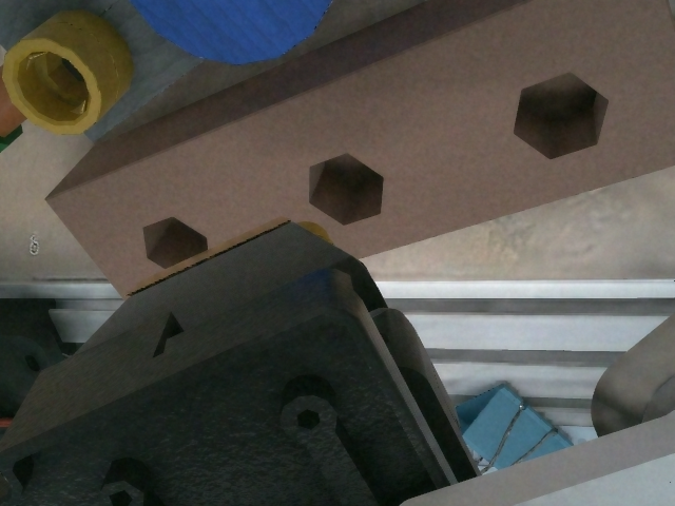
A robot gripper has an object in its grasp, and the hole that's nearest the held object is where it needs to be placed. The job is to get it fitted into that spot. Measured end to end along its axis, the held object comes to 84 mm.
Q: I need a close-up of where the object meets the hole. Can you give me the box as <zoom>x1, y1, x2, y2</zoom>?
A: <zoom>260, 100, 450, 290</zoom>
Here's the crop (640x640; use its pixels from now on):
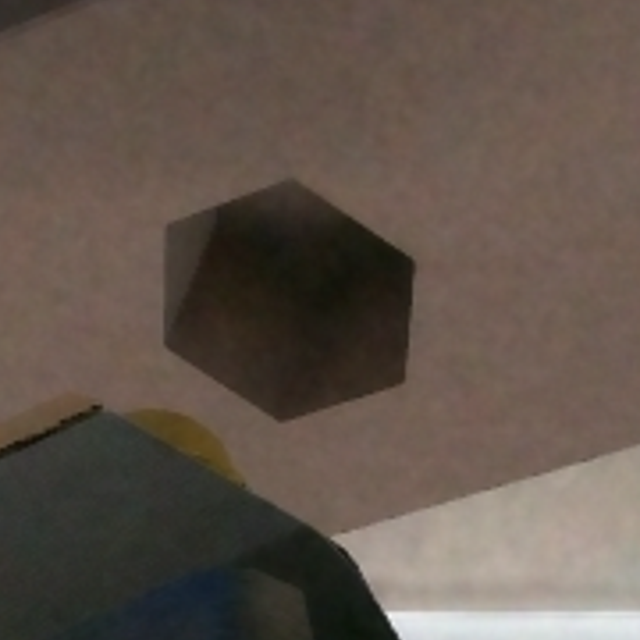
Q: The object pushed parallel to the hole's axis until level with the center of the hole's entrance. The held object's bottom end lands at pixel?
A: (238, 268)
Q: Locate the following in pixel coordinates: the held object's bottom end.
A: (154, 476)
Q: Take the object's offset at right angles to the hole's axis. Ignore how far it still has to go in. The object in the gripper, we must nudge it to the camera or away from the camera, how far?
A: Away from the camera, 2.0 mm.
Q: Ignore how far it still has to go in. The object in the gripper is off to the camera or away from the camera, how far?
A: To the camera, 2.0 mm.
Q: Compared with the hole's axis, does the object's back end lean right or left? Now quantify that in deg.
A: Right, 7°
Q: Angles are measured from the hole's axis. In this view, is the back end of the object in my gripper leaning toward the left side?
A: No
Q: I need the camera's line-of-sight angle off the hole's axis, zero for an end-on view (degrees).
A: 34°
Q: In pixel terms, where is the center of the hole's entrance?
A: (286, 304)
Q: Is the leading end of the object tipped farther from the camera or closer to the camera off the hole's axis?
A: Farther
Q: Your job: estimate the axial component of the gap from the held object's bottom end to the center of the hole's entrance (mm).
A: 36.4 mm
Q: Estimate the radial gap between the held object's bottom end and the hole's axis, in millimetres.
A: 6.2 mm
